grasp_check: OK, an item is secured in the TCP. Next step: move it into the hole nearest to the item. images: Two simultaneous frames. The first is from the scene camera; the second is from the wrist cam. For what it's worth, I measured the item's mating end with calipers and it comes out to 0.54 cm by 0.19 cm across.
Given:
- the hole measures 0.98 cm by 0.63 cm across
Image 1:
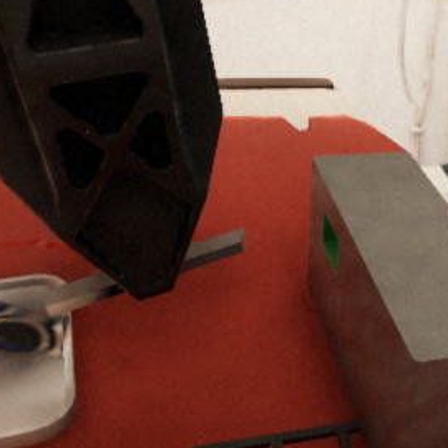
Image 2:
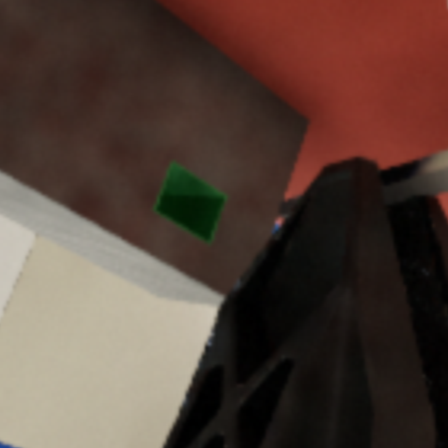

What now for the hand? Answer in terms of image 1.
Tilt the item's back end 14 degrees up in the image, pivoting on its leading end. Twist it 9 degrees clockwise, as seen from its back end. Shift the item 1.8 mm down in the image and 3.6 mm towards the camera. Then push it straight in.
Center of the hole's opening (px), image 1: x=330, y=241
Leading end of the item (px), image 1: x=248, y=237
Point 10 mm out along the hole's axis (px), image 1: x=270, y=246
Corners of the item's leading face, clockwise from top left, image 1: x=243, y=227, x=250, y=237, x=252, y=247, x=246, y=237
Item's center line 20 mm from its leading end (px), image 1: x=124, y=277
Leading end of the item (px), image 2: x=287, y=217
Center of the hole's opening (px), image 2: x=191, y=203
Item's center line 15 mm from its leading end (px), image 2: x=381, y=191
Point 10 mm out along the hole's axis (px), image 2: x=247, y=206
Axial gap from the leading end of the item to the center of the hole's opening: 13.0 mm
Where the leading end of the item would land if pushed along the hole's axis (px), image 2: x=213, y=213
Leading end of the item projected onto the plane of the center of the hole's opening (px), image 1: x=324, y=231
